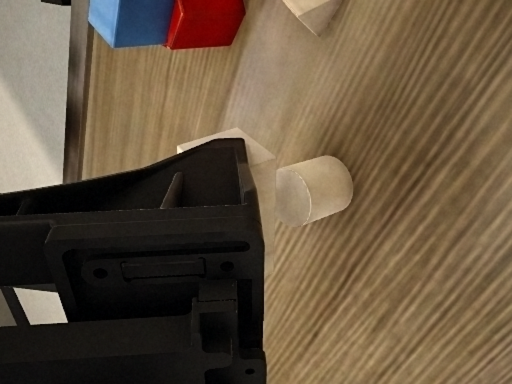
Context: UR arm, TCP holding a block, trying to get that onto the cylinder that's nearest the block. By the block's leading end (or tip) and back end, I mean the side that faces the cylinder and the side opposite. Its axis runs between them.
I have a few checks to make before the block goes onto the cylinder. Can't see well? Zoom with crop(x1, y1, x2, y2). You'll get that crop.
crop(180, 70, 420, 310)
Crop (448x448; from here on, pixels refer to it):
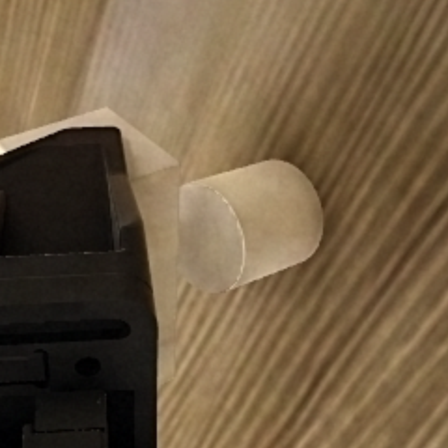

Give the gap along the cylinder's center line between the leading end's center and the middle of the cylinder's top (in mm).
20.1

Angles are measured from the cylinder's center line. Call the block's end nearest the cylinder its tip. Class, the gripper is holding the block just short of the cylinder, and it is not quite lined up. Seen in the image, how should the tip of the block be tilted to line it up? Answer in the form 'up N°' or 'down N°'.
down 2.6°

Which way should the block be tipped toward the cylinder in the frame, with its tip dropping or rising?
dropping

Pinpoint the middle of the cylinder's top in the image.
(201, 239)

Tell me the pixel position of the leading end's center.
(142, 247)

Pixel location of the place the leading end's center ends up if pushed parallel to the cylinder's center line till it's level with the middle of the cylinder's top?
(203, 227)

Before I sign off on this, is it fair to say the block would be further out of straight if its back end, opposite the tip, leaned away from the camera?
Yes

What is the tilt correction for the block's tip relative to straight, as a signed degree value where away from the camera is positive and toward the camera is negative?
+11.6°

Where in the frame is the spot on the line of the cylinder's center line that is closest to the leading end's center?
(140, 260)

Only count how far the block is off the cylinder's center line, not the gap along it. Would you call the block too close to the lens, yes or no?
Yes

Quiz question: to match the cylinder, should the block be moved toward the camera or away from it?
Away from it

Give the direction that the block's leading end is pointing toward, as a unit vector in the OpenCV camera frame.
[0.84, -0.32, 0.44]
